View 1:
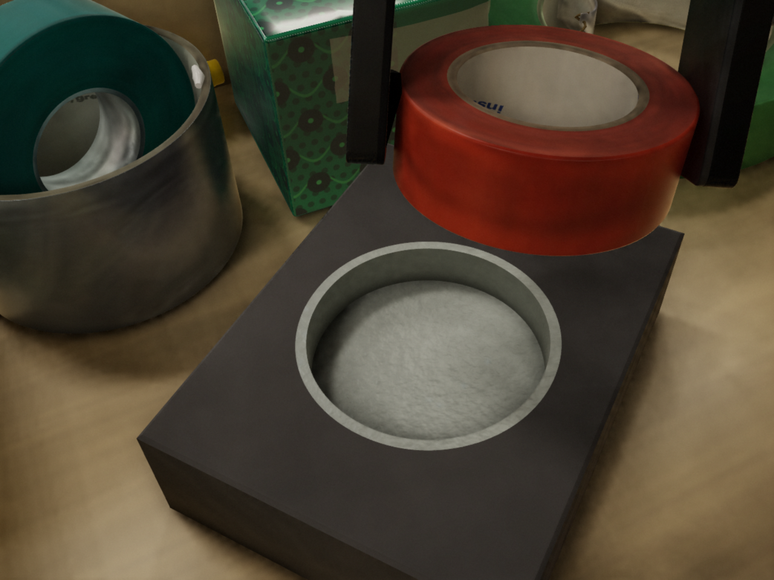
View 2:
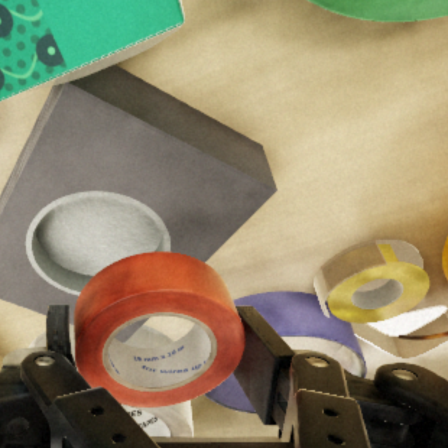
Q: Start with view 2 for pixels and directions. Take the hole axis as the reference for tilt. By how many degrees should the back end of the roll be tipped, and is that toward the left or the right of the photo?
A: 5°, toward the left.

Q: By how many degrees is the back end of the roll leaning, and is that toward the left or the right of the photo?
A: 5°, toward the right.

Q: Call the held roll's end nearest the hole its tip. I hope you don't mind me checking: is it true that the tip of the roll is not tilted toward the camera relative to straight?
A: Yes

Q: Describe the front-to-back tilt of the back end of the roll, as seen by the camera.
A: Leaning toward the camera

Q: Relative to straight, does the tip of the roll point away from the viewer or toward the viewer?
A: away

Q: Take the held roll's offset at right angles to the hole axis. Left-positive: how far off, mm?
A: -20.2 mm

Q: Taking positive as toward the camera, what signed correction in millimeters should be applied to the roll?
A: -6.7 mm
